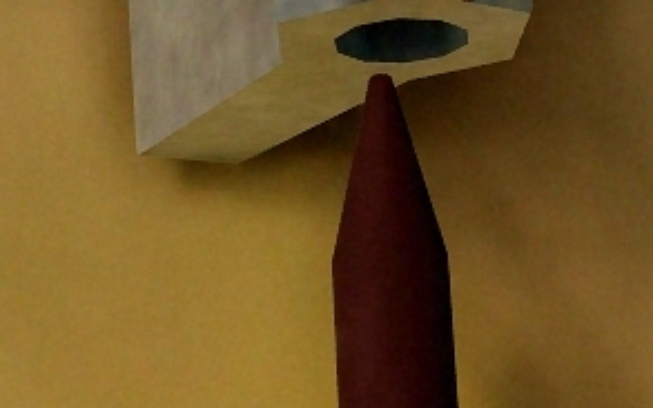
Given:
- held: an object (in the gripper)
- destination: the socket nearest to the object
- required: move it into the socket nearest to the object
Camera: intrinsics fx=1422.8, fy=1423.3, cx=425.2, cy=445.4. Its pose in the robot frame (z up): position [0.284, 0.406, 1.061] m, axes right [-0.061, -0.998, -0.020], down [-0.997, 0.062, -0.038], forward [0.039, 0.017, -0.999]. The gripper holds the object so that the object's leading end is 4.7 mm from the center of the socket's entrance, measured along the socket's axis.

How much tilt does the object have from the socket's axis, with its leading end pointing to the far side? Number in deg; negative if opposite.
12

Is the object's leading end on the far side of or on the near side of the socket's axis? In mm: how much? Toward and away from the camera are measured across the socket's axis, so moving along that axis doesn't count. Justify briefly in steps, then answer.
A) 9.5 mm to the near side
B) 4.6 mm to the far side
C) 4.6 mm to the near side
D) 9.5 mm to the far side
Leading end at (380, 79), socket at (401, 41)
Gap along the axis ≈ 4.7 mm
Pushed straight in, it lands at (377, 25)
Its miss has a component of 17.3 px to the near side
Scale that way ≈ 3.77 px/mm
Offset = 17.3 / 3.77 = 4.6 mm
Answer: C

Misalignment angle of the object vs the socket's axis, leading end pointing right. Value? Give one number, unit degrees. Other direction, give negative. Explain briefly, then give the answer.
Leading end at (380, 79)
20 mm back along its center line: (392, 299)
If it were straight, that would be at (394, 311)
The difference has a component of 0.4 px left
At about 11.96 px/mm, that's 0.4 / 11.96 = 0.0 mm
Its back end leans asin(0.0 / 20) = 0° that way
Answer: 0

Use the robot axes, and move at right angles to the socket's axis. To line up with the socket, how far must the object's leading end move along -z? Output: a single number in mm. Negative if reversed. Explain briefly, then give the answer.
Move right ≈ 2.0 mm, along [0.00, -1.00, -0.03]
Move to the far side ≈ 4.6 mm, along [0.00, 0.03, -1.00]
z: 2.0 × -0.03 + 4.6 × -1.0 = -4.7 mm
Answer: 4.7

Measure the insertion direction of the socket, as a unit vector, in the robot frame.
[1.00, 0.00, 0.00]

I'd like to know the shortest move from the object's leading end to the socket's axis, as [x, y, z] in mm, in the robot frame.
[0.0, -1.9, -4.6]

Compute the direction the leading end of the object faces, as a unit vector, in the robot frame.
[0.98, 0.00, -0.21]

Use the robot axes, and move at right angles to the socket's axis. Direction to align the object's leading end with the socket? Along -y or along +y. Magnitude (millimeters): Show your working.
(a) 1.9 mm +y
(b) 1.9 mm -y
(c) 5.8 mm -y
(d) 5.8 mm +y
Move right ≈ 2.0 mm, along [0.00, -1.00, -0.03]
Move to the far side ≈ 4.6 mm, along [0.00, 0.03, -1.00]
y: 2.0 × -1.0 + 4.6 × 0.03 = -1.9 mm
Answer: b

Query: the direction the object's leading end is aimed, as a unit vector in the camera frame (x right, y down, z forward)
[-0.06, -0.97, 0.25]

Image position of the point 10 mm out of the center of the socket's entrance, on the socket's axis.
(408, 152)

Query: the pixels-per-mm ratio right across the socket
11.2
